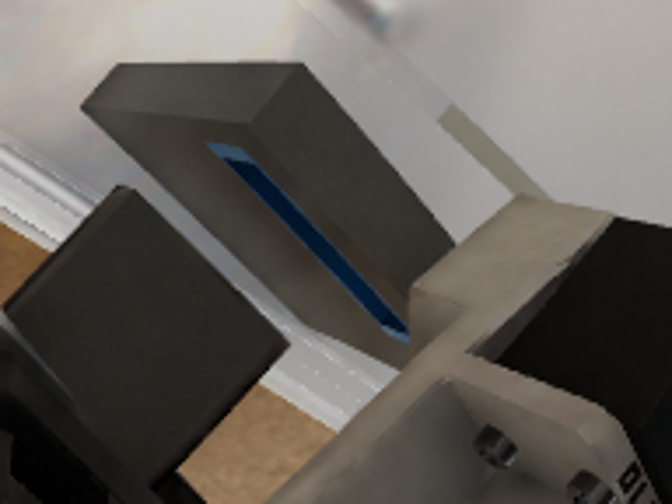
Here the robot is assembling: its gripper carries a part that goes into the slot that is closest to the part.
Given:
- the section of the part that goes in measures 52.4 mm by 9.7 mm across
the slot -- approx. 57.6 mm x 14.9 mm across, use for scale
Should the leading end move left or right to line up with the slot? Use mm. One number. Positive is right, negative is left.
+16.9

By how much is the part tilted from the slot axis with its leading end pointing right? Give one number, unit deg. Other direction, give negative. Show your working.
Leading end at [208, 265]
30 mm back along its center line: [117, 371]
If it were straight, that would be at [119, 373]
The difference has a component of 2.6 px left
At about 4.7 px/mm, that's 2.6 / 4.7 = 0.6 mm
Its tail end leans asin(0.6 / 30) = 1° that way, so its leading end points right
Final answer: +1

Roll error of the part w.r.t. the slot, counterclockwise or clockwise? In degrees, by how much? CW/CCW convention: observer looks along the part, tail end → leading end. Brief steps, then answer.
Across its leading end, its midline runs from [126, 185] to [282, 338]
Matched to the slot, that would run from [126, 185] to [282, 338]
So it's rolled about 0°
Final answer: 0°
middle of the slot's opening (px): [323, 250]
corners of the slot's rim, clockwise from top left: [221, 157], [253, 163], [417, 339], [380, 324]
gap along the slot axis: 17.8 mm
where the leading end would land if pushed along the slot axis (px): [260, 203]
